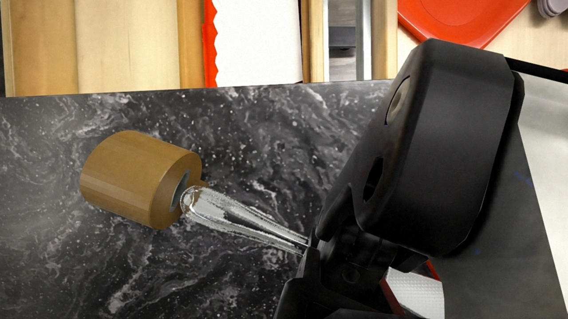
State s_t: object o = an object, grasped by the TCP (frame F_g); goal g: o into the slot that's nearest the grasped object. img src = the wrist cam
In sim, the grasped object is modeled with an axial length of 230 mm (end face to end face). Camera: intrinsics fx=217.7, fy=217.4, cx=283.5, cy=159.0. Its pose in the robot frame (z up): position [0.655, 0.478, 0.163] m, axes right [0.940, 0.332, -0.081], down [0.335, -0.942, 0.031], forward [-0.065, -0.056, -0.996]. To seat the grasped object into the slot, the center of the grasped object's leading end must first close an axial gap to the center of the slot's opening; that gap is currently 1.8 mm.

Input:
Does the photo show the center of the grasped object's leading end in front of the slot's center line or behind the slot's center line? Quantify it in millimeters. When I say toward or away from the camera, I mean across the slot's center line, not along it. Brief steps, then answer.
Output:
Leading end at [182, 195], slot at [180, 190]
Gap along the axis ≈ 1.8 mm
Pushed straight in, it lands at [179, 194]
Its miss has a component of 1.3 px away from the viewer
Scale that way ≈ 0.77 px/mm
Offset = 1.3 / 0.77 = 1.7 mm
Answer: Behind, 1.7 mm

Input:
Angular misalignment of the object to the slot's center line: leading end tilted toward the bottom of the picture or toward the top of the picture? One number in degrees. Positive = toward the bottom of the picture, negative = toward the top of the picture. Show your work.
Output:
Leading end at [182, 195]
50 mm back along its center line: [260, 228]
If it were straight, that would be at [262, 226]
The difference has a component of 2.2 px toward the bottom of the picture
At about 1.89 px/mm, that's 2.2 / 1.89 = 1.2 mm
Its rear end leans asin(1.2 / 50) = 1° that way, so its leading end points toward the top of the picture
Answer: -1

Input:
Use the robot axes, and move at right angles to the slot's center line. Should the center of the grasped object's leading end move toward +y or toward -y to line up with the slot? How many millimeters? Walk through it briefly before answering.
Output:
Move toward the bottom of the picture ≈ -2.5 mm, along [0.00, -0.94, 0.35]
Move away from the viewer ≈ -1.8 mm, along [0.00, -0.35, -0.94]
y: -2.5 × -0.94 + -1.8 × -0.35 = 3.0 mm
Answer: +y, 3.0 mm

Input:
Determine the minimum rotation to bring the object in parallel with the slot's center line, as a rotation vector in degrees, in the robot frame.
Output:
[0, 5, -1]

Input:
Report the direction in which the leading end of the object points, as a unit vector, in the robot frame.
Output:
[-1.00, -0.01, -0.09]

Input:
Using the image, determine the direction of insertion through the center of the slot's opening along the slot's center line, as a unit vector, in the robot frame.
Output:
[-1.00, 0.00, 0.00]

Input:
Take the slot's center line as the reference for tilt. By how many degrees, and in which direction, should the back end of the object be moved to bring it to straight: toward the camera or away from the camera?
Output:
5°, away from the camera

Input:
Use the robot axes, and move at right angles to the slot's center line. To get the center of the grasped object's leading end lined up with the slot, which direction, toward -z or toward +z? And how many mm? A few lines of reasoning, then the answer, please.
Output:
Move toward the bottom of the picture ≈ -2.5 mm, along [0.00, -0.94, 0.35]
Move away from the viewer ≈ -1.8 mm, along [0.00, -0.35, -0.94]
z: -2.5 × 0.35 + -1.8 × -0.94 = 0.8 mm
Answer: +z, 0.8 mm
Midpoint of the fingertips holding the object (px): [324, 253]
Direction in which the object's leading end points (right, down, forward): [-0.93, -0.33, 0.16]
